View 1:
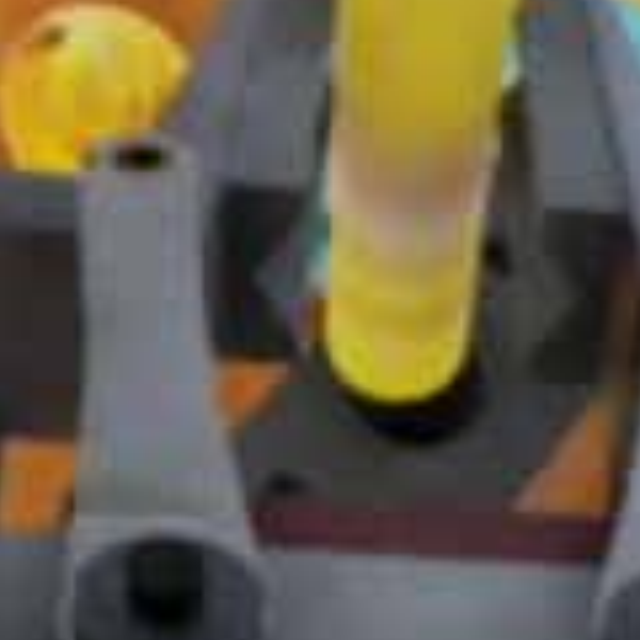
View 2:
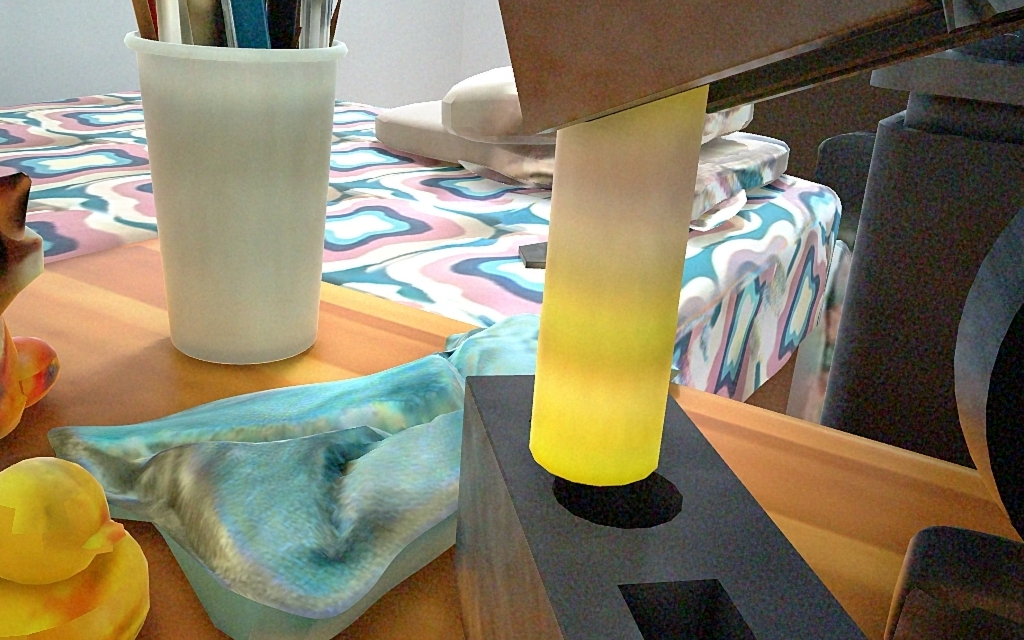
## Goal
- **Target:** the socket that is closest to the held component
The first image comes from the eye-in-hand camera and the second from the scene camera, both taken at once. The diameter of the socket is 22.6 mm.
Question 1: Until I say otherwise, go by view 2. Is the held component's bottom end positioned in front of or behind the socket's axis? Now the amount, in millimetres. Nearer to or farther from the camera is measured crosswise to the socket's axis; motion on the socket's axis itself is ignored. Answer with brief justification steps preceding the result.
View 2: leading end at (593, 453), socket at (617, 493)
View 1: leading end at (396, 343), socket at (417, 386)
Let g be the gap along the axis, d the offset away from view 2's camera, and s the offset to the right in view 2
s ≈ -4.8 mm
In view 2 it looks 6.1 mm out along the axis: 0.87 g + 0.49 d + 0.01 s = 6.1
In view 1 it looks -4.4 mm across the axis (right is positive): 0.73 d + 0.68 s = -4.4
Solving: g = 7.9 mm, d = -1.6 mm
Answer: In front, 1.6 mm

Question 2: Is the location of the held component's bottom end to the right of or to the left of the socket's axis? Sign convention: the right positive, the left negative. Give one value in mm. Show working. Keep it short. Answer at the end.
Leading end at (593, 453), socket at (617, 493)
Gap along the axis ≈ 7.9 mm
Pushed straight in, it lands at (589, 493)
Its miss has a component of 27.8 px to the left
Scale that way ≈ 5.78 px/mm
Offset = 27.8 / 5.78 = 4.8 mm
Answer: -4.8

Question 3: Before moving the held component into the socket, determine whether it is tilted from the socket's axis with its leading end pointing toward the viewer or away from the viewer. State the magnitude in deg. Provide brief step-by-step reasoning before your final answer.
Leading end at (593, 453)
50 mm back along its center line: (626, 165)
If it were straight, that would be at (626, 163)
The difference has a component of 1.9 px toward the viewer
At about 1.25 px/mm, that's 1.9 / 1.25 = 1.5 mm
Its tail end leans asin(1.5 / 50) = 2° that way, so its leading end points away from the viewer
Answer: Away, 2°

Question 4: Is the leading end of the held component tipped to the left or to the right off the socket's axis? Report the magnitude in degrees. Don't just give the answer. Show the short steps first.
Leading end at (593, 453)
50 mm back along its center line: (626, 165)
If it were straight, that would be at (626, 163)
The difference has a component of 0.2 px to the left
At about 6.57 px/mm, that's 0.2 / 6.57 = 0.0 mm
Its tail end leans asin(0.0 / 50) = 0° that way
Answer: 0°
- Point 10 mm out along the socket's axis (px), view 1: (422, 353)
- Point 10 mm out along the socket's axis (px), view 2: (623, 441)
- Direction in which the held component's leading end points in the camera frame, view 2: [-0.07, 0.93, 0.37]
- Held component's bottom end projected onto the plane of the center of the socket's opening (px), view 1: (393, 370)
